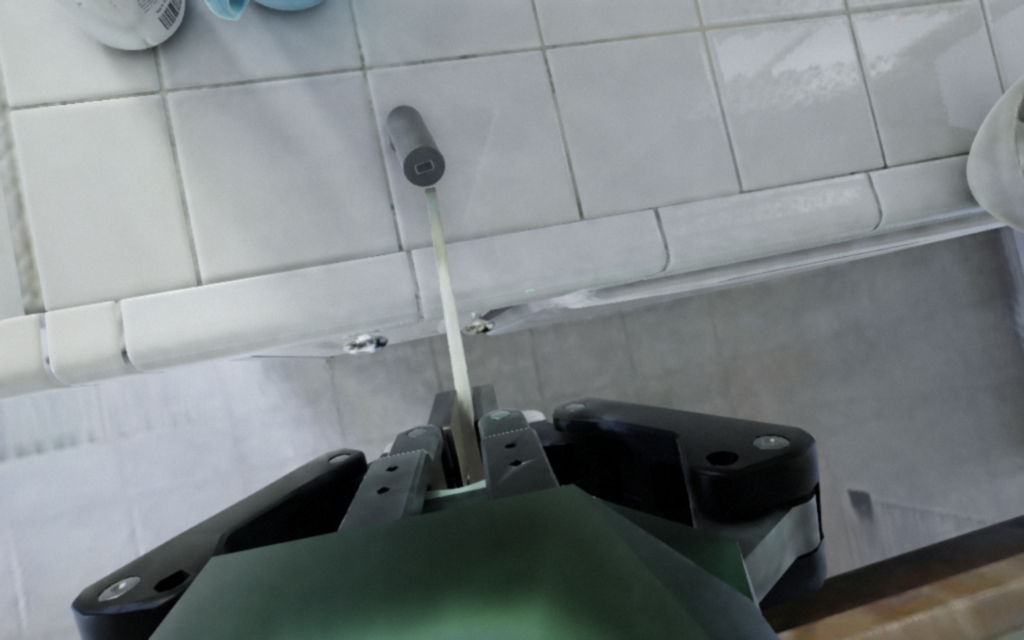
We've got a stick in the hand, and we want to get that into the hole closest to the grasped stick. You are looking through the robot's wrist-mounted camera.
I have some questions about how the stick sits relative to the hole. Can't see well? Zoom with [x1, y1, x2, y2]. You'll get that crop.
[360, 130, 460, 230]
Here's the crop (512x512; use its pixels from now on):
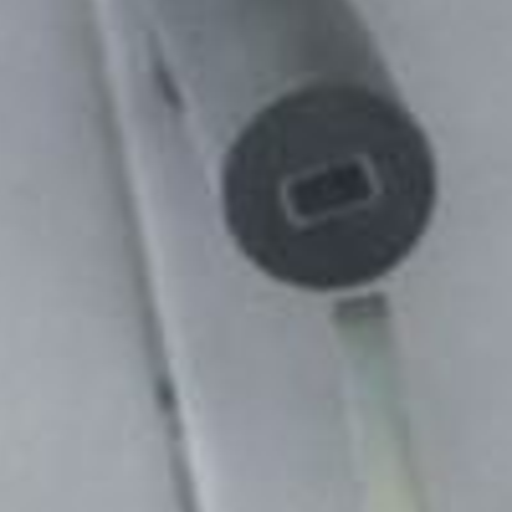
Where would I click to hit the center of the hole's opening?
(330, 190)
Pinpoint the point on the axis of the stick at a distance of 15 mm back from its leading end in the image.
(374, 396)
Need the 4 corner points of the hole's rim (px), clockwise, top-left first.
(282, 183), (363, 156), (377, 198), (297, 224)
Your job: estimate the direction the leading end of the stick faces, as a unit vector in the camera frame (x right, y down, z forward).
[-0.19, -0.72, 0.66]
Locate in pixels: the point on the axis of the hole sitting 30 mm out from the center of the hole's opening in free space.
(394, 331)
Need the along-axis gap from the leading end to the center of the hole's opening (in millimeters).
4.5
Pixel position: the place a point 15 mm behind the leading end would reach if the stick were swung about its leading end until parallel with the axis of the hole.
(391, 374)
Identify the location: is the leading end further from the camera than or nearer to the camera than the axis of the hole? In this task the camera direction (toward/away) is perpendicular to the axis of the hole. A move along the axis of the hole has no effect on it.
Further
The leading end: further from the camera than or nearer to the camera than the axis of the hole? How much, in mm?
9.1 mm further
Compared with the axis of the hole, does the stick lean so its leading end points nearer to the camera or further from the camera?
Nearer
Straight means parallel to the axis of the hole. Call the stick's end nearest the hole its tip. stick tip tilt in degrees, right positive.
8
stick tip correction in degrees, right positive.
-8
